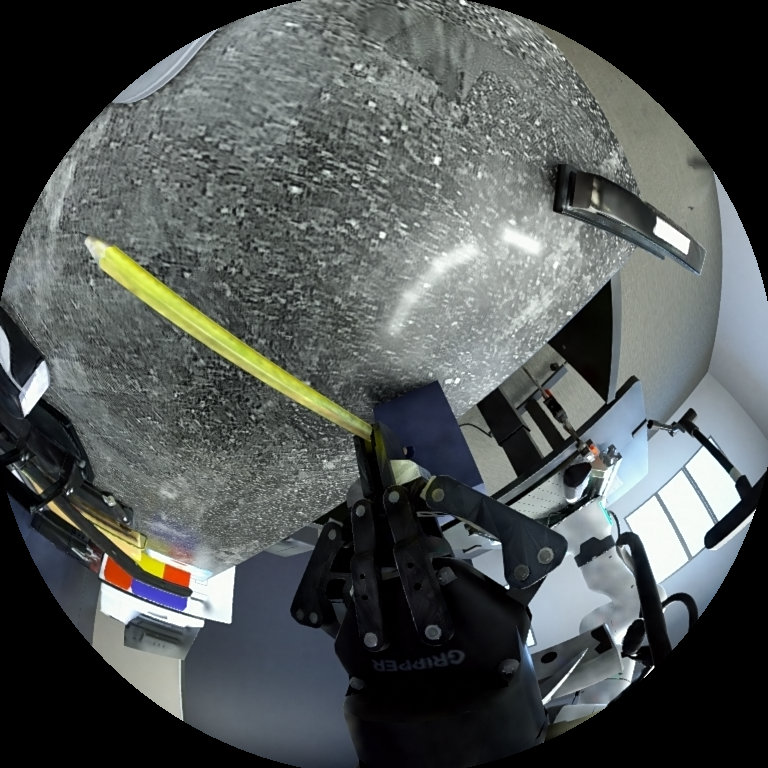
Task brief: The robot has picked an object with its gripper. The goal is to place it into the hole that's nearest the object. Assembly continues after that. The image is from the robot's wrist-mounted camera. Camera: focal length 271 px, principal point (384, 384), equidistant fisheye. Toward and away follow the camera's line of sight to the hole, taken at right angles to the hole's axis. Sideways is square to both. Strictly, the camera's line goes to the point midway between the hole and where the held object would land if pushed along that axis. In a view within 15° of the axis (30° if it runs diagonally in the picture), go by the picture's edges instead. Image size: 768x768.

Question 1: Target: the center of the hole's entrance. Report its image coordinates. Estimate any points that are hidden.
(407, 452)

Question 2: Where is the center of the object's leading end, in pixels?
(403, 452)

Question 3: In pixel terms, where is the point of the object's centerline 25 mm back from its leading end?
(382, 440)

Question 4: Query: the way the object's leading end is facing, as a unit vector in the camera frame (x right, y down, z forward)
[0.52, 0.45, 0.72]

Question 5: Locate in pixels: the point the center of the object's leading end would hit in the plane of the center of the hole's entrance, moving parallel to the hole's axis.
(405, 455)

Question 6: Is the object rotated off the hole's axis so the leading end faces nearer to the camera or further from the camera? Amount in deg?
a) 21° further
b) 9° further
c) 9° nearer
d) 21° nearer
b

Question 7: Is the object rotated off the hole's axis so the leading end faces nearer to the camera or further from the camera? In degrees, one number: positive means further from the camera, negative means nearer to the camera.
9

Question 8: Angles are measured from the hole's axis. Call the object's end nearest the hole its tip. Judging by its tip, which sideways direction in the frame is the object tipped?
Right

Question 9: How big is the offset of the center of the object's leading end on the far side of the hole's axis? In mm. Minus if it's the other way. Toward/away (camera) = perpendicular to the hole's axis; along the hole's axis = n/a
-1.2
